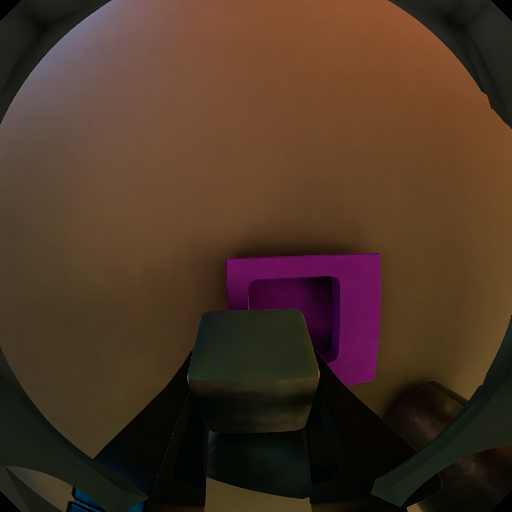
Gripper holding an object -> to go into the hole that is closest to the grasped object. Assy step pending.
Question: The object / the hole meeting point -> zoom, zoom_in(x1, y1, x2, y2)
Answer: zoom_in(120, 202, 430, 512)
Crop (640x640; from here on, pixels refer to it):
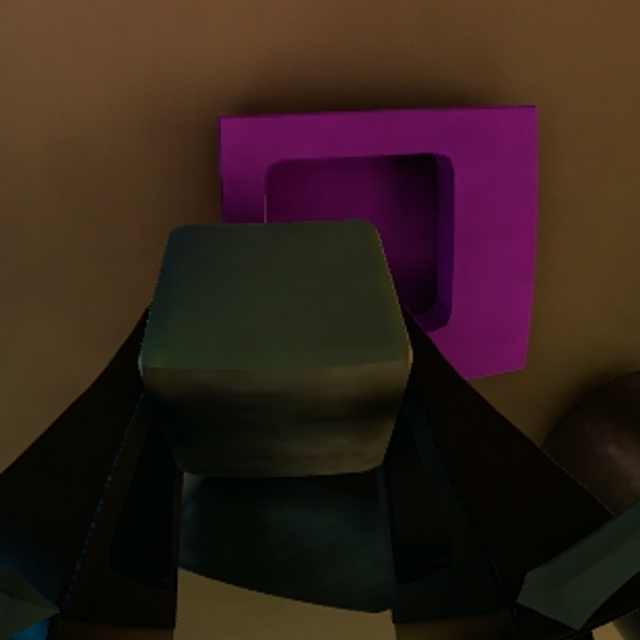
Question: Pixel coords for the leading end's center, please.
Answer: (275, 290)
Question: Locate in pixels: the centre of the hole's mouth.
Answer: (363, 252)
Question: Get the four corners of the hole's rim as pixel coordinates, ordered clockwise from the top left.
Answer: (262, 160), (454, 151), (450, 329), (270, 344)
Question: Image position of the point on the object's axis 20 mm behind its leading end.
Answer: (276, 366)
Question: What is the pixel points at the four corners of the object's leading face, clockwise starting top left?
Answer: (171, 219), (373, 214), (358, 341), (196, 346)
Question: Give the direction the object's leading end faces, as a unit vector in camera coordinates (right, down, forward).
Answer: [-0.02, -0.41, 0.91]
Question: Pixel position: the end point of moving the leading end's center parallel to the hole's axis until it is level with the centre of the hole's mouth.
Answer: (274, 275)
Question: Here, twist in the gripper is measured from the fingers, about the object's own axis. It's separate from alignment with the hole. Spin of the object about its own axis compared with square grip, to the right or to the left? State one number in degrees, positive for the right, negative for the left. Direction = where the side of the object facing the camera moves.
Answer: -1
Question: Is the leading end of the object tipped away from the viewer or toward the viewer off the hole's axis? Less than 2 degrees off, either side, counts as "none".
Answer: toward
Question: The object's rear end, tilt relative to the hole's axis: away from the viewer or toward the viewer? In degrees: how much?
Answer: 25 degrees away
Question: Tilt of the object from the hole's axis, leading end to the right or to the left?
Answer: right
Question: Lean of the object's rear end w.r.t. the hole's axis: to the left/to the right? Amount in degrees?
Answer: 7 degrees left
